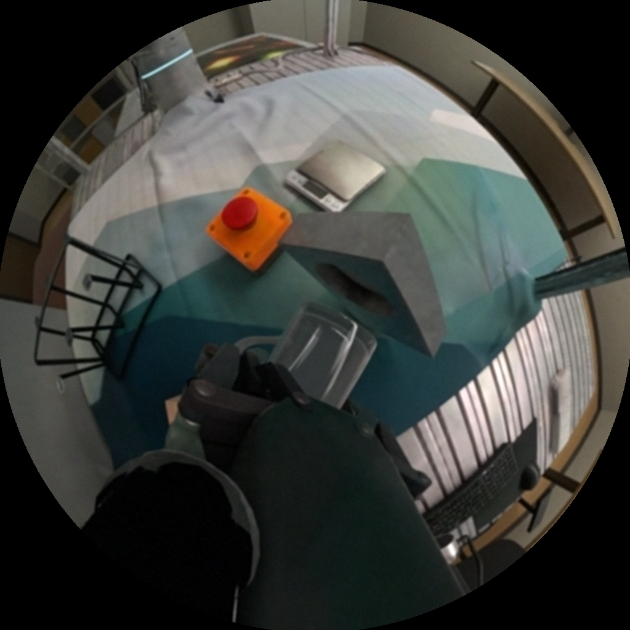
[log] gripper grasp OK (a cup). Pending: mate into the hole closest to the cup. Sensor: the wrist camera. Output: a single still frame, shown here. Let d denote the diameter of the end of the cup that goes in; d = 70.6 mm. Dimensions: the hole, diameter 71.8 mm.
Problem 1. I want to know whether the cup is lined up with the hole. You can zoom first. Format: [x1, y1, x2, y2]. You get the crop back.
[240, 180, 460, 400]
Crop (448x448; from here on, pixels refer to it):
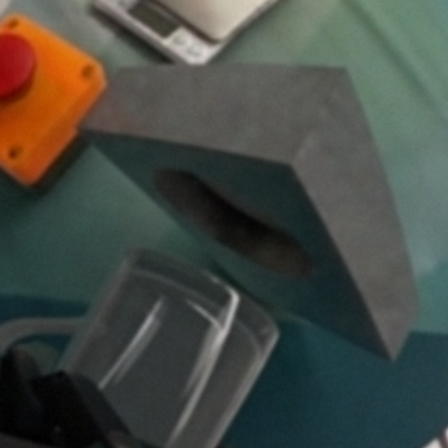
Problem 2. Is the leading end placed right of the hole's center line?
yes
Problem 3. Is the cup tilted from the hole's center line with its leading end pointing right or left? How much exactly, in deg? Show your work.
Leading end at [200, 294]
50 mm back along its center line: [137, 403]
If it were straight, that would be at [132, 398]
The difference has a component of 6.1 px right
At about 2.53 px/mm, that's 6.1 / 2.53 = 2.4 mm
Its tail end leans asin(2.4 / 50) = 3° that way, so its leading end points left
Answer: left, 3°
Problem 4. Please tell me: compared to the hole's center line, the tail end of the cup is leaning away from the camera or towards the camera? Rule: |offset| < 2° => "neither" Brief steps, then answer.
If it were straight, the cup would be seen about 85° from end-on
It's seen about 77° from end-on
Its tail end leans 85 - 77 = 8° towards the camera, so its leading end points away from the camera
Answer: towards
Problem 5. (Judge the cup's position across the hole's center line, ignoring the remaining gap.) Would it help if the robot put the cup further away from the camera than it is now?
No
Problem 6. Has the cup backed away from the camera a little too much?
Yes
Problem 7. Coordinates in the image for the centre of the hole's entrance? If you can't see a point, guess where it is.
[231, 226]
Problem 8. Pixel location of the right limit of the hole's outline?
[310, 278]
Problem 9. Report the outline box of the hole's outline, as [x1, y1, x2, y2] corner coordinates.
[151, 167, 315, 279]
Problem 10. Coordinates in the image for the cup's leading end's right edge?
[275, 337]
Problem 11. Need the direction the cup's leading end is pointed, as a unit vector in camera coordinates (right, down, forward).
[0.50, -0.84, 0.21]
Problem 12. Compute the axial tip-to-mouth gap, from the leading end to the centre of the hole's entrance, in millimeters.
26.3 mm
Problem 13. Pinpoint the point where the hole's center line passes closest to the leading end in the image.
[194, 285]
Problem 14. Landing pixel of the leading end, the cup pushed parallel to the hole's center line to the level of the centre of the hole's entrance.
[234, 240]
